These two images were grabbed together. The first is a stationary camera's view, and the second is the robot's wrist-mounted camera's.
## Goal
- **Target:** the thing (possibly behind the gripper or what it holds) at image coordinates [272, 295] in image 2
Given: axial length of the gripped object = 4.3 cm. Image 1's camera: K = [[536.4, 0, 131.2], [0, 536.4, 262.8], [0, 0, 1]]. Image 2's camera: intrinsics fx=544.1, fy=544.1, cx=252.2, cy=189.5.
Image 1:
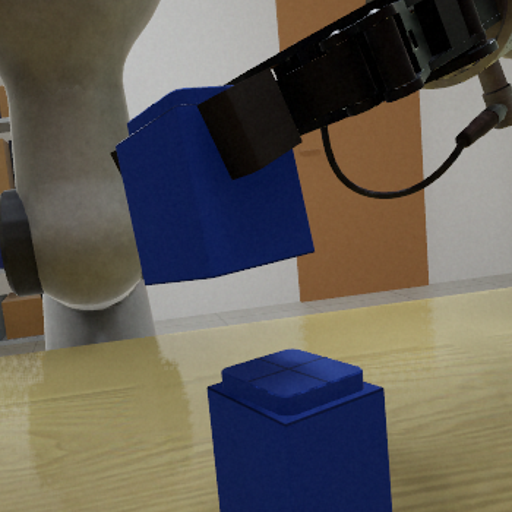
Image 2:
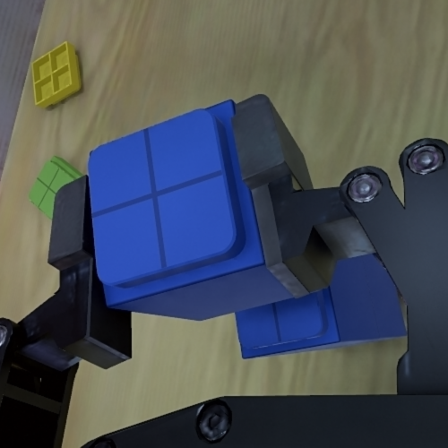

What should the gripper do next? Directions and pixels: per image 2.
Swing the gripped object's back end 5° down in the image and 7° farther from the camera, pivoting on its leading end. Turn it 3° clockwise, as seen from its back end. Shift the gripped object 12.6 mm down in the image and 4.3 mm farther from the camera. Then guide it straight on.

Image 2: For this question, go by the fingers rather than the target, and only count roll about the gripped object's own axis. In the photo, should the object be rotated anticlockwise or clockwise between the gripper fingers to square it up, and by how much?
It should be rotated 6° anticlockwise between the fingers.
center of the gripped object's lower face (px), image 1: [226, 269]
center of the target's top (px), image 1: [288, 368]
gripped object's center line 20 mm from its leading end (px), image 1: [209, 193]
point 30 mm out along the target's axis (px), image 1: [278, 253]
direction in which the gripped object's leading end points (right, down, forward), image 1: [0.21, 0.98, 0.01]
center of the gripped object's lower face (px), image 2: [246, 241]
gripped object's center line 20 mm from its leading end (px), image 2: [211, 224]
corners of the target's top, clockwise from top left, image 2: [225, 260], [306, 238], [324, 335], [238, 351]
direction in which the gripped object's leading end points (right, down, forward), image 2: [0.35, 0.27, 0.89]
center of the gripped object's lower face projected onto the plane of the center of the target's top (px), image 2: [292, 253]
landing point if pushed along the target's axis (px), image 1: [236, 370]

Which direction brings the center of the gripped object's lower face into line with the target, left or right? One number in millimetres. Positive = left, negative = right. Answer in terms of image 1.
-13.3

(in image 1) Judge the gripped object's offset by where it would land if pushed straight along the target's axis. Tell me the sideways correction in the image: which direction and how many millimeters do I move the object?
Right, 13.3 mm

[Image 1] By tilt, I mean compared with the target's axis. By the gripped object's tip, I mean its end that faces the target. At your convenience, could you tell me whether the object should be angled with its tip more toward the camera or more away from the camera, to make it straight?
Away

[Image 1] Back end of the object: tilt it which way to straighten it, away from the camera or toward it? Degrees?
Toward the camera, 6°
